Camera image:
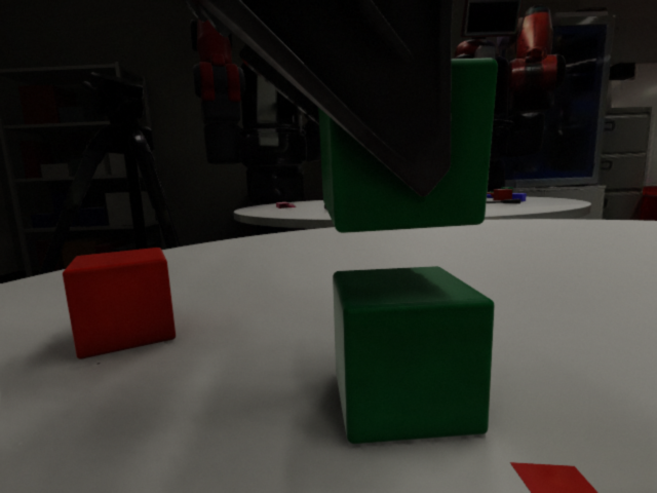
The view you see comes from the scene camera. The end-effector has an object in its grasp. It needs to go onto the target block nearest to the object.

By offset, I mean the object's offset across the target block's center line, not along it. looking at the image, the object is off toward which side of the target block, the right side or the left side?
the left side

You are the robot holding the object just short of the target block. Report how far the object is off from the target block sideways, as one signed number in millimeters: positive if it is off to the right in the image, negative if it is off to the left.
-3.1 mm

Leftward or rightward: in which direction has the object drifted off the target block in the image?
Leftward

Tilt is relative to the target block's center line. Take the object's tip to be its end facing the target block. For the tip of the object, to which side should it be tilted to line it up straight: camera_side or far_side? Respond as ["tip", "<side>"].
["tip", "camera_side"]

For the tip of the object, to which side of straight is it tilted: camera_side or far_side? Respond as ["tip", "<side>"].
["tip", "far_side"]

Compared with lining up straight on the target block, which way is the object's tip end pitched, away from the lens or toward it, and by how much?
Away from the lens, 8°

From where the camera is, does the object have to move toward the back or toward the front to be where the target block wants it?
front

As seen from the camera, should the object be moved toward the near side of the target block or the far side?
near

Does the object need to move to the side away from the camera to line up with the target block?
No
